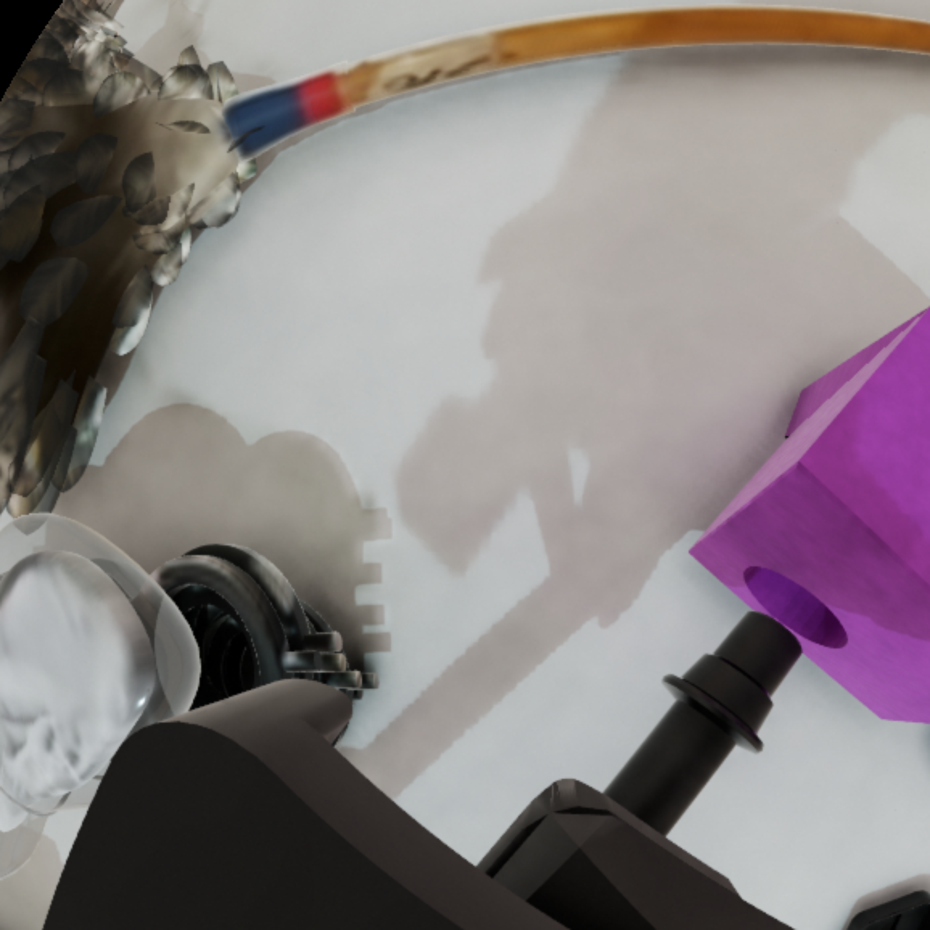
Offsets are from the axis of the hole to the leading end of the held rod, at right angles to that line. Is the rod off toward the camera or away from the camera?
toward the camera
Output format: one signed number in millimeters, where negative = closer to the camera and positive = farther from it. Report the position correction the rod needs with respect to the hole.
17.0
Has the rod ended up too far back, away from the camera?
No
